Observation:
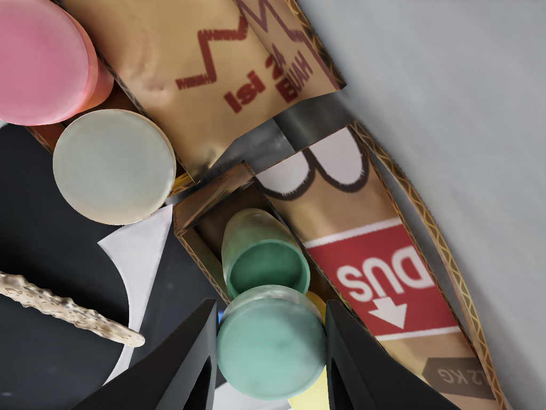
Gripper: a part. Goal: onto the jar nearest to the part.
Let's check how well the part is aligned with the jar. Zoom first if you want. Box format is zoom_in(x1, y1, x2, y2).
zoom_in(150, 150, 410, 410)
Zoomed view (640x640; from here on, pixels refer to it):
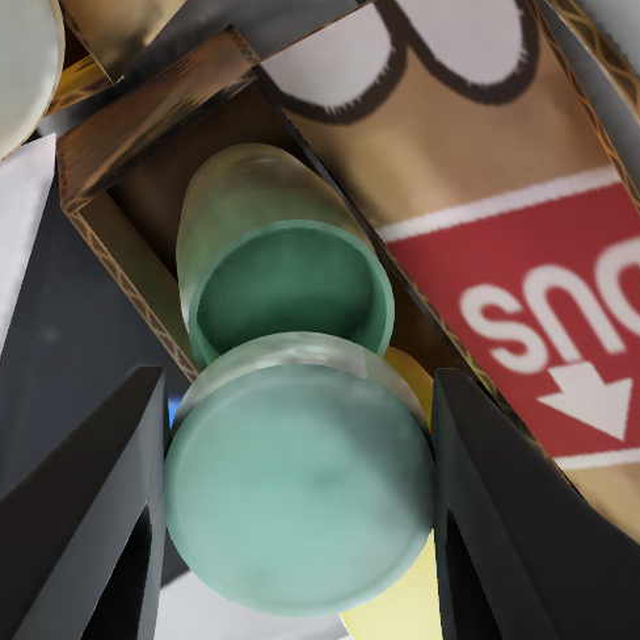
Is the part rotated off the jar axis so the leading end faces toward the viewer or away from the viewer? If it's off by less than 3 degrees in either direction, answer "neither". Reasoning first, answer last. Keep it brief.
Leading end at [300, 454]
10 mm back along its center line: [299, 500]
If it were straight, that would be at [314, 503]
The difference has a component of 6.8 px toward the viewer
At about 8.21 px/mm, that's 6.8 / 8.21 = 0.8 mm
Its back end leans asin(0.8 / 10) = 5° that way, so its leading end points away from the viewer
Answer: away
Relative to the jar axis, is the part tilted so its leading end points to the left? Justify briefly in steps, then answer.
Leading end at [300, 454]
10 mm back along its center line: [299, 500]
If it were straight, that would be at [314, 503]
The difference has a component of 13.5 px to the left
At about 9.37 px/mm, that's 13.5 / 9.37 = 1.4 mm
Its back end leans asin(1.4 / 10) = 8° that way, so its leading end points to the right
Answer: no
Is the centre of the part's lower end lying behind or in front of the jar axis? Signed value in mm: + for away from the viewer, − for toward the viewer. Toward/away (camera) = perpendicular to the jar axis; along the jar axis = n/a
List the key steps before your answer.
Leading end at [300, 454], jar at [293, 319]
Gap along the axis ≈ 7.3 mm
Pushed straight on, it lands at [290, 424]
Its miss has a component of 97.8 px away from the viewer
Scale that way ≈ 7.47 px/mm
Offset = 97.8 / 7.47 = 13.1 mm
Answer: 13.1
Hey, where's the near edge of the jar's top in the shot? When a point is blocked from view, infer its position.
[261, 224]
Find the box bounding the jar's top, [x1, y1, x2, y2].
[187, 219, 394, 415]
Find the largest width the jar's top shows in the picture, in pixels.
210
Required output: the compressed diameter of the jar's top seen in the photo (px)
192
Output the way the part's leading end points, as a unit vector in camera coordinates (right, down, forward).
[0.00, -0.19, 0.98]
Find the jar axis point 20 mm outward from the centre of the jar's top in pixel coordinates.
[322, 396]
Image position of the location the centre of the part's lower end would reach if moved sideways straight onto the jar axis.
[302, 344]
